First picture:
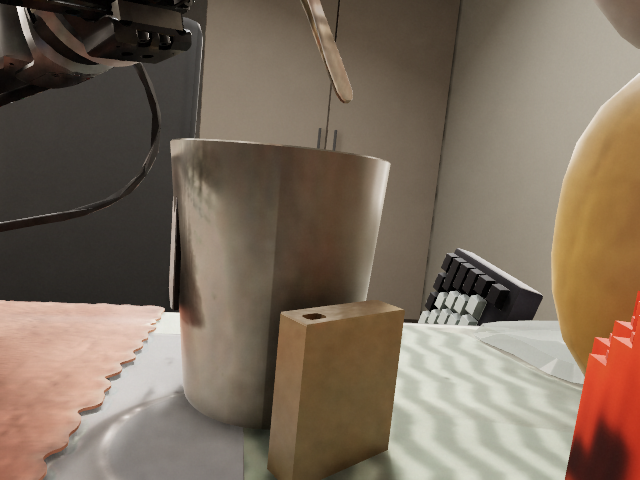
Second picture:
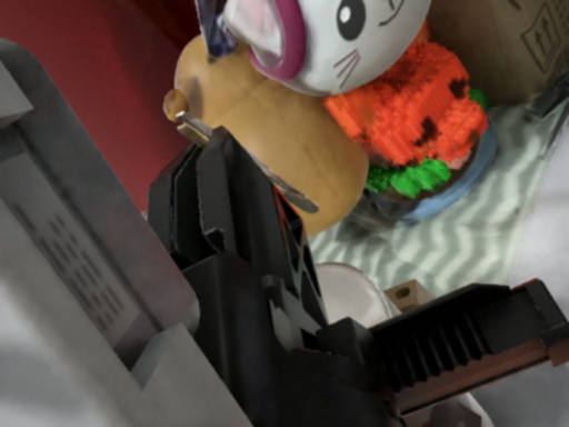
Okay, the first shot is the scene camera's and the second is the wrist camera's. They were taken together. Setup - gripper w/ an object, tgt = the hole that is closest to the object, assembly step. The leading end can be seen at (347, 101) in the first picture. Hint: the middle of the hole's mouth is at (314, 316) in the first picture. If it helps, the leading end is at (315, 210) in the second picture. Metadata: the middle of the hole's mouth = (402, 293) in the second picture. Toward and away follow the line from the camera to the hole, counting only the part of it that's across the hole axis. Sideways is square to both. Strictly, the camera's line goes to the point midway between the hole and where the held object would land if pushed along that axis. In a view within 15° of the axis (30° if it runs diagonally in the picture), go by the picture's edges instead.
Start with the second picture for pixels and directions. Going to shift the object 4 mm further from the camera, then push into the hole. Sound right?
Not yet. That move goes the wrong way. Tilt the object's tail end 5° toward the top of the picture and 28° further from the camera, pivoting on its leading end. Shift the object 4 mm nearer to the camera. Then slide it straight in.
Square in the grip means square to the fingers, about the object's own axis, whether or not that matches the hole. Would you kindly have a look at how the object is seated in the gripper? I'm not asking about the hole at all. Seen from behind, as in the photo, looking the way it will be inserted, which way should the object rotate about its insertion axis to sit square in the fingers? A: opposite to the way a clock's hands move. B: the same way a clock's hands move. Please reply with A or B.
A
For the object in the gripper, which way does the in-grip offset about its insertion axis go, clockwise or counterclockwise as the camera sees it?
clockwise
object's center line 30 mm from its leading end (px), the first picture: (313, 10)
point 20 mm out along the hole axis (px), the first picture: (320, 253)
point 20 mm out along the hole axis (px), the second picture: (379, 271)
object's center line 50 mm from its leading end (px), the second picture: (255, 170)
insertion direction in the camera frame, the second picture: [0.64, 0.57, 0.52]
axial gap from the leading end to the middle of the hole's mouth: 65 mm
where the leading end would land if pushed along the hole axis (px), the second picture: (398, 289)
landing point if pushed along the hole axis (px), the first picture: (325, 318)
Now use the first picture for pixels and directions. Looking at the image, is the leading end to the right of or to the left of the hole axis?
right
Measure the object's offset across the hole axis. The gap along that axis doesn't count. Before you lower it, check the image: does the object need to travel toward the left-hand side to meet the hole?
Yes
